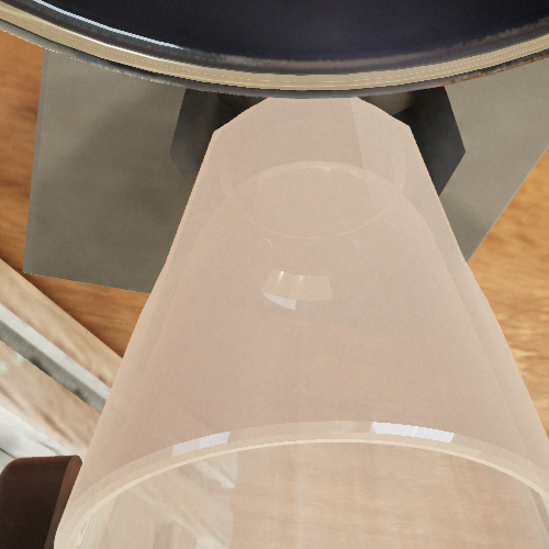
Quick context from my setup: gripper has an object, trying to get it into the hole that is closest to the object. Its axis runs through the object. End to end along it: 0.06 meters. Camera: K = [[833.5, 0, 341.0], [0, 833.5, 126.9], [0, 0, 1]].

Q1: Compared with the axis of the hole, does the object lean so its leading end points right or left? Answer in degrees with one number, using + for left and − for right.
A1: 1

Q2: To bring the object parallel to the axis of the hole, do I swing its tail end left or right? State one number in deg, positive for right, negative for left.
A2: -1

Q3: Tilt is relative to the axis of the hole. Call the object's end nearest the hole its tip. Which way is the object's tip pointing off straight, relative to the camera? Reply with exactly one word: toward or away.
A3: away

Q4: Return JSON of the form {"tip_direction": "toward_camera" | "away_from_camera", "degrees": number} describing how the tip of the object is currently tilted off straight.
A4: {"tip_direction": "away_from_camera", "degrees": 4}

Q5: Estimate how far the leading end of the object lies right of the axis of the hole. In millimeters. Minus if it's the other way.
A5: -0.6

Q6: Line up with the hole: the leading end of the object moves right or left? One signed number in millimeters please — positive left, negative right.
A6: -0.6
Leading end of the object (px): (313, 175)
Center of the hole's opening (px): (317, 153)
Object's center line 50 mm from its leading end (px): (320, 480)
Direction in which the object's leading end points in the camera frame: [-0.04, -0.64, 0.77]
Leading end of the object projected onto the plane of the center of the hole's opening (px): (313, 152)
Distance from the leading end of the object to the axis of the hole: 0.6 mm
